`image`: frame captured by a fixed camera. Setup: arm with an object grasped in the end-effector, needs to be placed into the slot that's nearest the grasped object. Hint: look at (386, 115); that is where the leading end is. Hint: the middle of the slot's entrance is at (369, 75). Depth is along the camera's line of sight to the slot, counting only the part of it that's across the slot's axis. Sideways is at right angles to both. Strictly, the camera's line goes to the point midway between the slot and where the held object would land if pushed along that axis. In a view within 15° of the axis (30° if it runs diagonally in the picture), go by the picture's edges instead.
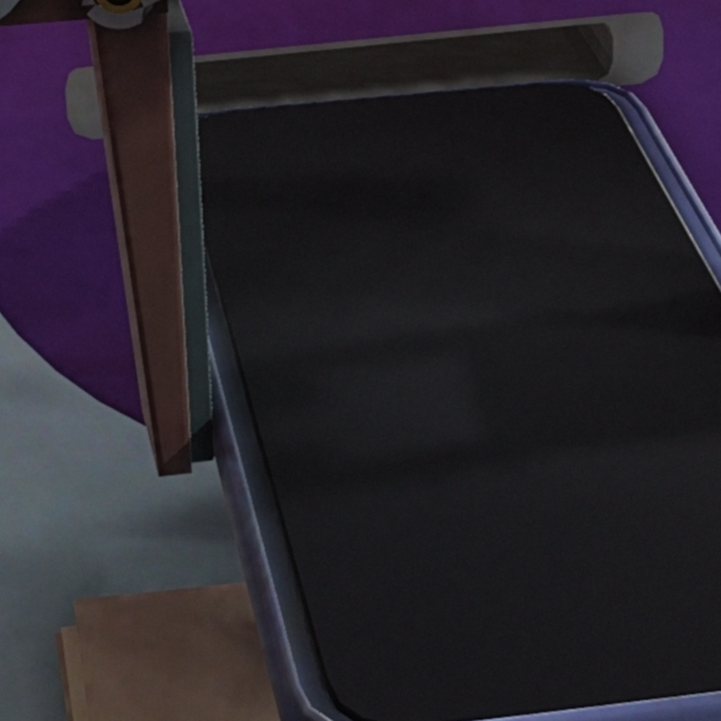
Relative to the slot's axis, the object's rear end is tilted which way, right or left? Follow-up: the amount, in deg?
1 degree left

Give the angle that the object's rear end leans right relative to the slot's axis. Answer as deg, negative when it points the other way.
-1

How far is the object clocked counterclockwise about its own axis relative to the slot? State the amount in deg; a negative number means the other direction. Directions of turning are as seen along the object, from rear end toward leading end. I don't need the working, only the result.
-1

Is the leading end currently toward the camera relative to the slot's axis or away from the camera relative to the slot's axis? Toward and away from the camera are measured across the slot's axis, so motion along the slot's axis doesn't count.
Away

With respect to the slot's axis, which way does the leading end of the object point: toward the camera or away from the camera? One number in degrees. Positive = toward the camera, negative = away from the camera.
2

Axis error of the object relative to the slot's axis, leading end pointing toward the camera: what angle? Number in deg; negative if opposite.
2
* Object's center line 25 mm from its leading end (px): (416, 187)
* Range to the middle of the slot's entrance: 49.6 cm
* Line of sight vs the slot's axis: 25 degrees
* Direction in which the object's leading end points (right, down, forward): [-0.19, -0.44, 0.88]
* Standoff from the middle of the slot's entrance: 5.1 mm
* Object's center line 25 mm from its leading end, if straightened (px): (417, 180)
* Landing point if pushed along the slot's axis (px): (380, 102)
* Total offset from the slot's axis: 5.1 mm
